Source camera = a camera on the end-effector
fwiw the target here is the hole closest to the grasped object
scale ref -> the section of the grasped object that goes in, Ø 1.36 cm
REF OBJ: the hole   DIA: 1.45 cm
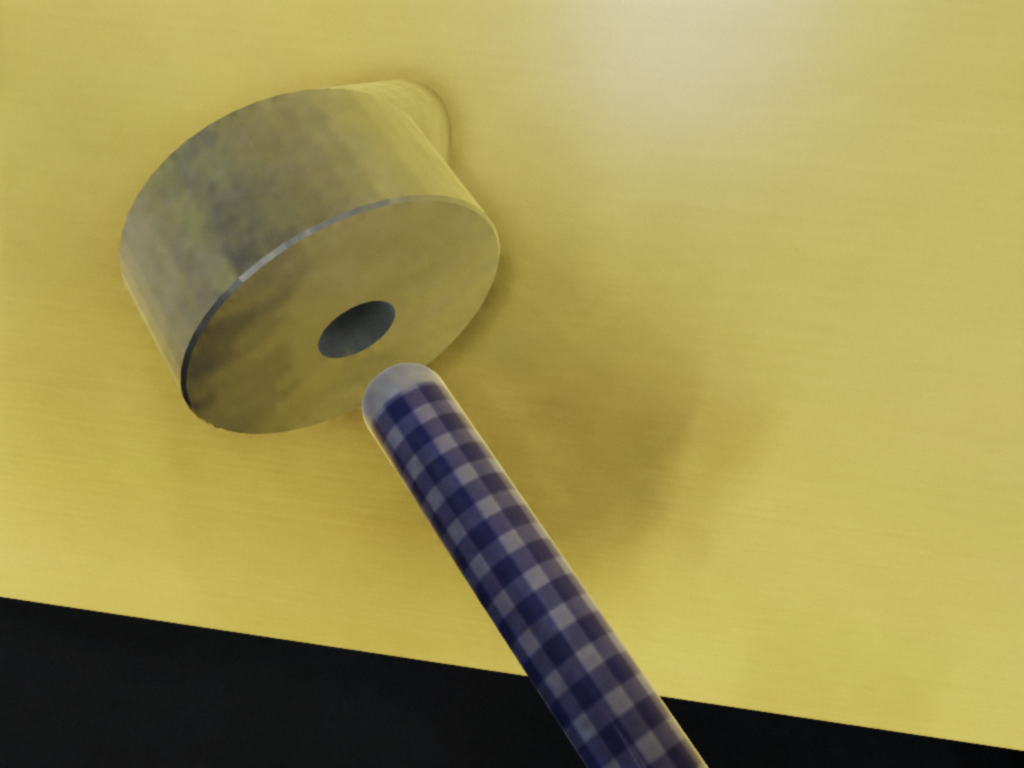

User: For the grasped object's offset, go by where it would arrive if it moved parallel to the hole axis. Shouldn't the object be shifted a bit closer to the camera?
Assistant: No
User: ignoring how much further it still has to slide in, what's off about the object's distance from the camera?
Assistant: it's too close
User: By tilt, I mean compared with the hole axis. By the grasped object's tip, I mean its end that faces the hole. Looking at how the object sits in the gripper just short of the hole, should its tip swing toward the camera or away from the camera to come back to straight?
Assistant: Its tip should swing 9° toward the camera.
